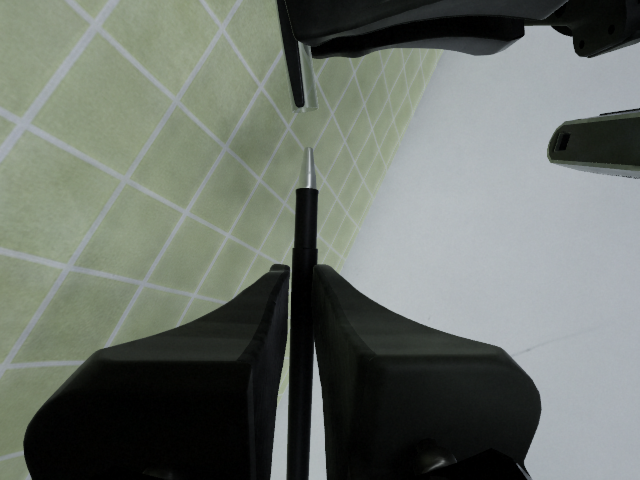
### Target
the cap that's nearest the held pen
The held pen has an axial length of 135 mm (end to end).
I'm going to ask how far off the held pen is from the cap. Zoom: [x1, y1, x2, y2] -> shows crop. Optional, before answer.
[240, 60, 400, 220]
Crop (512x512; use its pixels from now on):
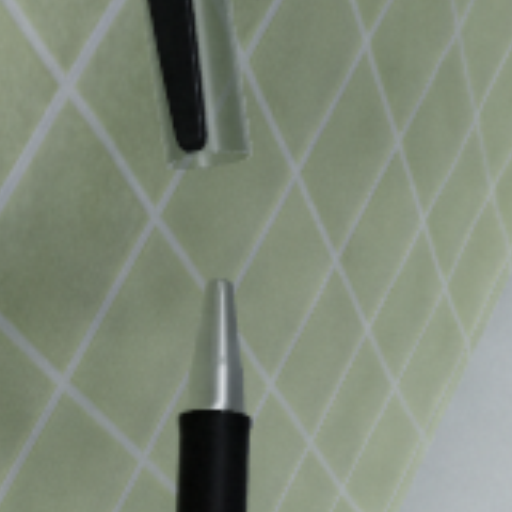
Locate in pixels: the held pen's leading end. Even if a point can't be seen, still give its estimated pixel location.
(219,282)
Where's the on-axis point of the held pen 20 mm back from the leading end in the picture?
(213,456)
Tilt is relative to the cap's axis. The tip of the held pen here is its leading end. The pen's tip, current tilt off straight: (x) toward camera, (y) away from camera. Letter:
y
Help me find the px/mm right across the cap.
8.8
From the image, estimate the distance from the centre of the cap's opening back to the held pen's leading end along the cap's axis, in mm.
13 mm
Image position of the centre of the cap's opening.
(209,160)
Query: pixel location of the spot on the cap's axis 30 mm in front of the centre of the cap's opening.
(247,425)
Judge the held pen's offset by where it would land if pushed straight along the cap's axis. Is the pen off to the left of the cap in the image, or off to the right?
It's off to the left.
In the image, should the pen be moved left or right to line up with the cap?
Right
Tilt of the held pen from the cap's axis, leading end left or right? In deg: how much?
right, 10.3°
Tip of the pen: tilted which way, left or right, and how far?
10.3° to the right
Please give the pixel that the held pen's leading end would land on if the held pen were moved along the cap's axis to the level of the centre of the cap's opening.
(201,159)
